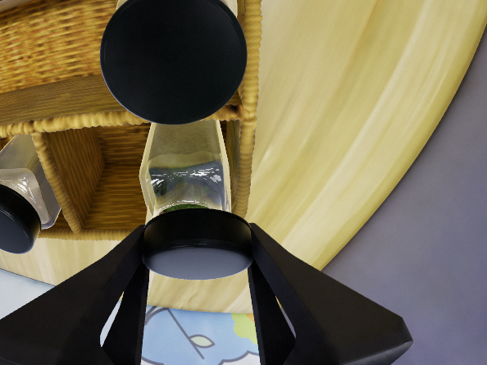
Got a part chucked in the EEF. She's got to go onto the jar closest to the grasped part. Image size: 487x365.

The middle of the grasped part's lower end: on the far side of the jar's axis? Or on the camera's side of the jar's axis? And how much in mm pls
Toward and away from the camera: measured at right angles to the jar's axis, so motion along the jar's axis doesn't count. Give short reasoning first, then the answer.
Leading end at (197, 234), jar at (187, 231)
Gap along the axis ≈ 5.9 mm
Pushed straight on, it lands at (197, 224)
Its miss has a component of 7.7 px towards the camera
Scale that way ≈ 1.54 px/mm
Offset = 7.7 / 1.54 = 5.0 mm
Final answer: Camera's side, 5.0 mm

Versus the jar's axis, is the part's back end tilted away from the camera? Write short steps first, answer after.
If it were straight, the part would be seen about 50° from end-on
It's seen about 65° from end-on
Its back end leans 65 - 50 = 15° away from the camera, so its leading end points towards the camera
Final answer: Yes

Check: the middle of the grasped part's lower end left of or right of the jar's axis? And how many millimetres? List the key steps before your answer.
Leading end at (197, 234), jar at (187, 231)
Gap along the axis ≈ 5.9 mm
Pushed straight on, it lands at (197, 224)
Its miss has a component of 9.5 px right
Scale that way ≈ 2.35 px/mm
Offset = 9.5 / 2.35 = 4.0 mm
Final answer: Right, 4.0 mm
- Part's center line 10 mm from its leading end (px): (197, 258)
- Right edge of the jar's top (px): (231, 231)
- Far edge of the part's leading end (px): (197, 254)
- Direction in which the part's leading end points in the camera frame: [-0.02, -0.79, 0.61]
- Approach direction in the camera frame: [-0.04, -0.62, 0.79]
